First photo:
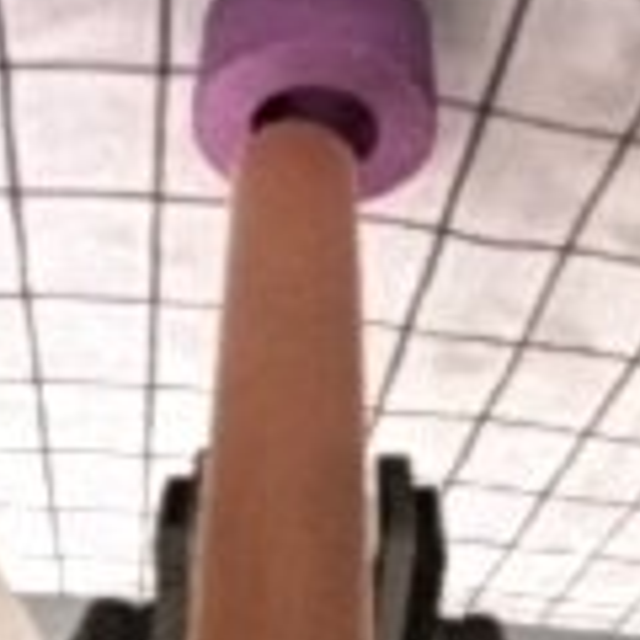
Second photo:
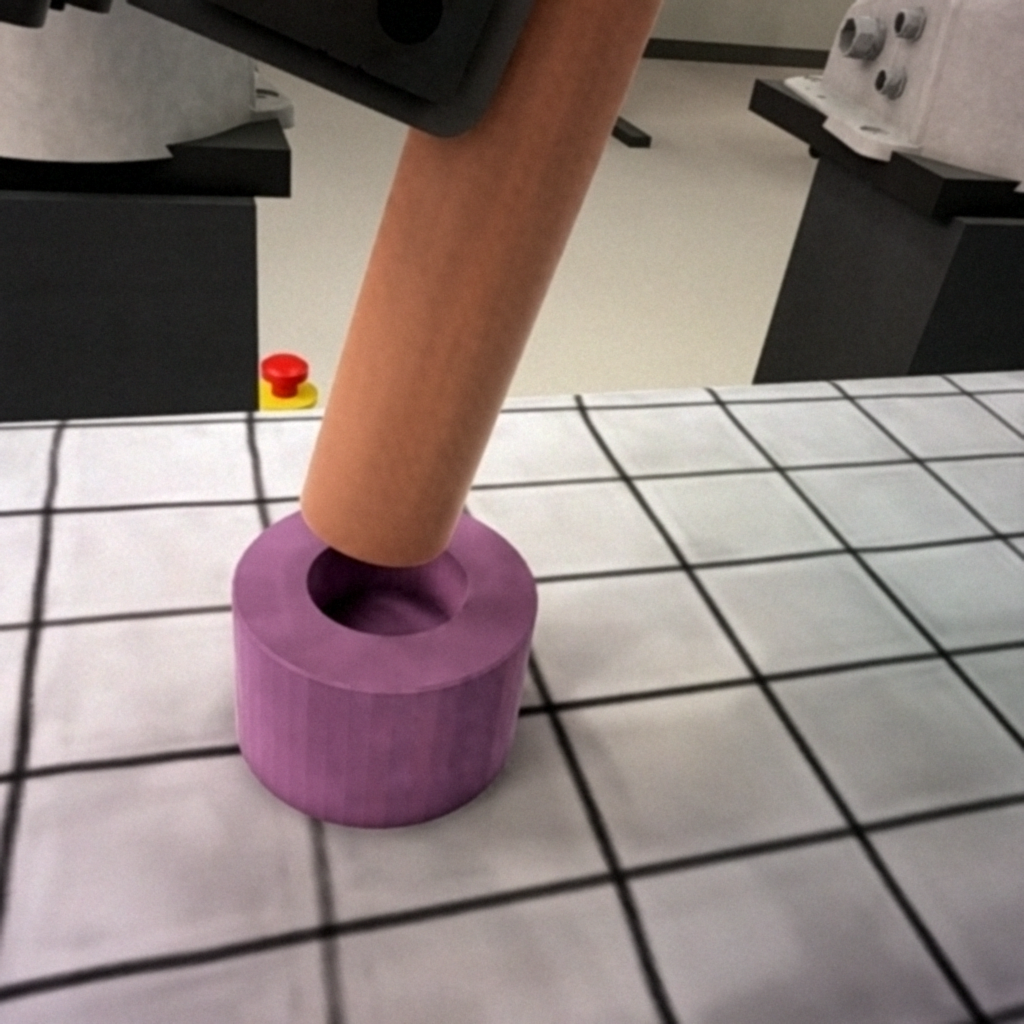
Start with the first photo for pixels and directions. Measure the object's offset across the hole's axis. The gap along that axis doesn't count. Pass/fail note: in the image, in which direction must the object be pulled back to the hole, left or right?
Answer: Right

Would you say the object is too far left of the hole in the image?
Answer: Yes

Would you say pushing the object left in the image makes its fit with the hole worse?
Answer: Yes

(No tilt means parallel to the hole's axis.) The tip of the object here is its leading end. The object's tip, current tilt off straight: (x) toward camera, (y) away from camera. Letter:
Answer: y

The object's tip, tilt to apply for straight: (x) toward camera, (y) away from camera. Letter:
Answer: x

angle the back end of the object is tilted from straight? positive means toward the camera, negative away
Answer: +13°

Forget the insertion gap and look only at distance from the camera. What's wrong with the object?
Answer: Too far from the camera.

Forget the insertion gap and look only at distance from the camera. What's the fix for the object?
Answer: Move it toward the camera.

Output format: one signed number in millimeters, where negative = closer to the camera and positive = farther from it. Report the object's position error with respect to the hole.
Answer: 2.1
